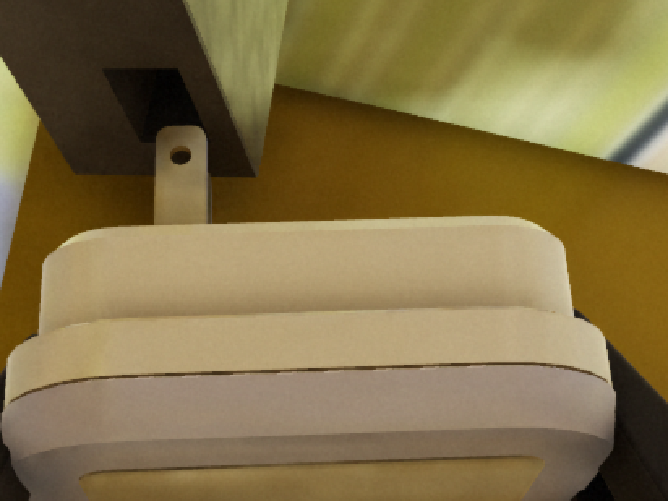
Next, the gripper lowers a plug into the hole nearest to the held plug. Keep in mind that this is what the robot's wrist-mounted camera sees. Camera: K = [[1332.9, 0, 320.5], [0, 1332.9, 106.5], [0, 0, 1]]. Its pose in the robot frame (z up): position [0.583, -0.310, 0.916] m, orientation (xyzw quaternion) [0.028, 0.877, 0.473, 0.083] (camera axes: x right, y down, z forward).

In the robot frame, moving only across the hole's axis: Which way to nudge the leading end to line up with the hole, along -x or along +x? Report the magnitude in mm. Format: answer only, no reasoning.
4 mm +x

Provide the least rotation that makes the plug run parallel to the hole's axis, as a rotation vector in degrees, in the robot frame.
[5, 9, 0]

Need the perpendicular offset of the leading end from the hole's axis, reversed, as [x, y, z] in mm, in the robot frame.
[3.5, -3.9, 0.0]

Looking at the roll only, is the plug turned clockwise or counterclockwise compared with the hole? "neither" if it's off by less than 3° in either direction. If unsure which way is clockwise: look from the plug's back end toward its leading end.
clockwise

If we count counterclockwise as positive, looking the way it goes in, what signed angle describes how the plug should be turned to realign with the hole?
11°

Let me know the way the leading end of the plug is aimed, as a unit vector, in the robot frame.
[0.15, -0.09, -0.98]

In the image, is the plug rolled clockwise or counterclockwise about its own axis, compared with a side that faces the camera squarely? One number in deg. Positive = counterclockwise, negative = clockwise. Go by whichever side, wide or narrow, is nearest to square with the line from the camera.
4

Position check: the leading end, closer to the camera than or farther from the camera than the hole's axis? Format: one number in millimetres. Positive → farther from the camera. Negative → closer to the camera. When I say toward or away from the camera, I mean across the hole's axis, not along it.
3

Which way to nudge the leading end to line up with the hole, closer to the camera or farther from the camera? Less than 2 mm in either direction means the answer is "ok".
closer

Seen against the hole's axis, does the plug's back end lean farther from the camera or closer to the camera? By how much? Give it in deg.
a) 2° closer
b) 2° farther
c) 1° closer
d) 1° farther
b

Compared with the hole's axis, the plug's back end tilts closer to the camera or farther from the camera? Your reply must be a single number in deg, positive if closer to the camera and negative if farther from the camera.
-2

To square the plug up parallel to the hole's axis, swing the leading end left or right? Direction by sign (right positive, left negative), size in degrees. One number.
10

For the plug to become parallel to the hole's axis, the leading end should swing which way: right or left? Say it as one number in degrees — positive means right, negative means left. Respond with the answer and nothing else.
10

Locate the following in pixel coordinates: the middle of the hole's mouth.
(158, 107)

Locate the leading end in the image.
(184, 150)

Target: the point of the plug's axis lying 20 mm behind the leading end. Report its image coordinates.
(183, 292)

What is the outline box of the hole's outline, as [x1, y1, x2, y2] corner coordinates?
[101, 68, 211, 143]

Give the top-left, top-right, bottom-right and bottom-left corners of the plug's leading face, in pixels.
(156, 126), (205, 125), (211, 172), (165, 174)

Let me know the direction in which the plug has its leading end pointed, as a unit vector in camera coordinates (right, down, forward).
[-0.04, -0.88, 0.48]

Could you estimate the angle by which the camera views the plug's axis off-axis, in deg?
63

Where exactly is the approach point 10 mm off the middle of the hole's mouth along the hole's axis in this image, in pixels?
(144, 172)

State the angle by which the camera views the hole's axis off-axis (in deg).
59

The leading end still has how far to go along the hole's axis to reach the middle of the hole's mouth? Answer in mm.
4 mm

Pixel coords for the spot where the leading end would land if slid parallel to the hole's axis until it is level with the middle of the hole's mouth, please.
(190, 124)
